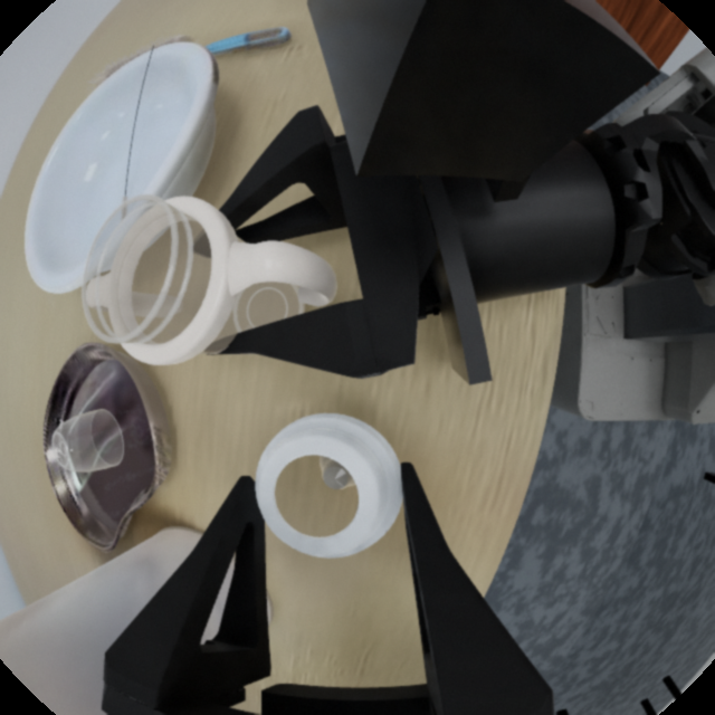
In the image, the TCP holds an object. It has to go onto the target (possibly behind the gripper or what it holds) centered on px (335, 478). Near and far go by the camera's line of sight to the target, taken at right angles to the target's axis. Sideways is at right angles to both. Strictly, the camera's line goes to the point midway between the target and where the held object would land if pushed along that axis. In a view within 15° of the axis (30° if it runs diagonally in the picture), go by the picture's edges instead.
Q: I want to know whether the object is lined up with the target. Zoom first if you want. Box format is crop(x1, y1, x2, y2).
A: crop(240, 380, 440, 580)
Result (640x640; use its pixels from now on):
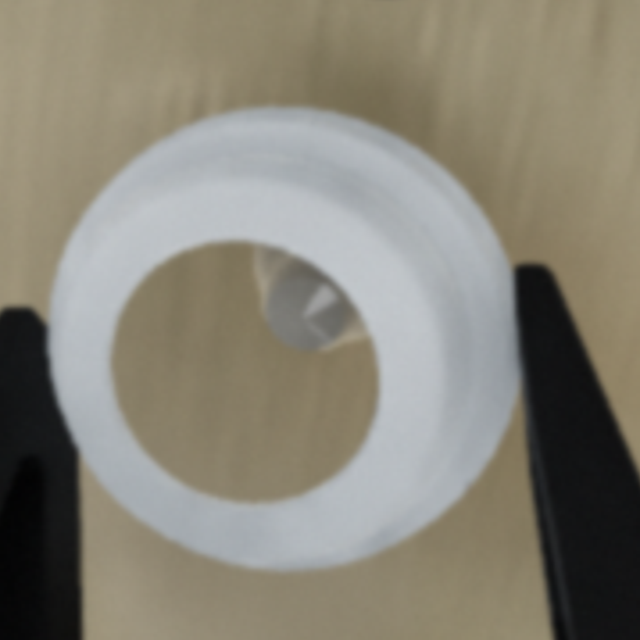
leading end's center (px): x=286, y=337
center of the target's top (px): x=303, y=316
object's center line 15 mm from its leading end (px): x=258, y=361
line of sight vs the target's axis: 25 degrees
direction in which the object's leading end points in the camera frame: [0.10, 0.23, 0.97]
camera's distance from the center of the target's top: 12.3 cm
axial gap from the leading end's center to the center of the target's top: 7 mm
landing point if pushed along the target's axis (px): x=301, y=313
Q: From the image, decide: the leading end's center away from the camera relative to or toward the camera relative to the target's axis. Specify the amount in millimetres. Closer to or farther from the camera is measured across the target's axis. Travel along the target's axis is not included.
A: 0 mm
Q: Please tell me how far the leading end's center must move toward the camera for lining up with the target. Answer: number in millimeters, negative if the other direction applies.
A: 0
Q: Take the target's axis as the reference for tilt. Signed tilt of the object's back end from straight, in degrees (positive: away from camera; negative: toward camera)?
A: -14°
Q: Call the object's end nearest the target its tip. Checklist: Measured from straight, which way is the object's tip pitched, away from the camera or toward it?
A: The tip is pitched 14° away from the camera.
